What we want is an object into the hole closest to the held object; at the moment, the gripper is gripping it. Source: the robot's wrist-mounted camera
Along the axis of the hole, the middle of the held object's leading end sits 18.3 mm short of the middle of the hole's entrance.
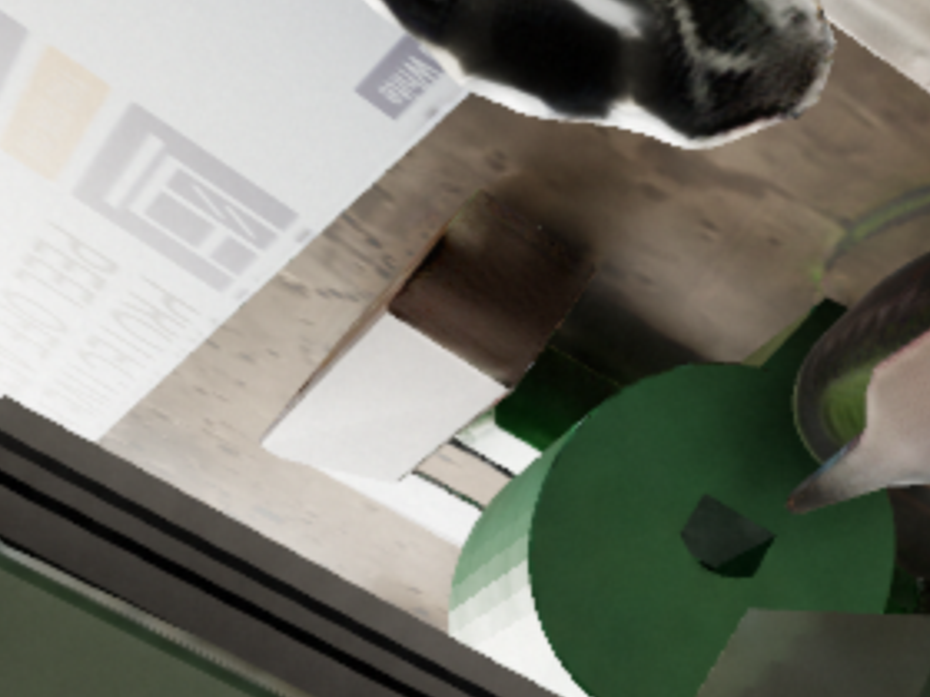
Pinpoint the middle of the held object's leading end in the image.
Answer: [793, 505]

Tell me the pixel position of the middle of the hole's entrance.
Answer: [724, 541]

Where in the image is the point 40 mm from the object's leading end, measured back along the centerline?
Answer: [911, 440]

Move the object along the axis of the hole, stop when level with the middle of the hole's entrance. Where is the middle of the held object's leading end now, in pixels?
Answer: [750, 528]

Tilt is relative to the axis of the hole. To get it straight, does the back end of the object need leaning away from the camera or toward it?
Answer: Toward the camera

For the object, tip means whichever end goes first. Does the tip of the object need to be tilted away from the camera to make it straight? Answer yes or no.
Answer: yes

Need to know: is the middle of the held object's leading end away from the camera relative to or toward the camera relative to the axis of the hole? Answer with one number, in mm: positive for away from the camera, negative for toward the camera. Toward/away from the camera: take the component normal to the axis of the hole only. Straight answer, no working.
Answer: 4.7
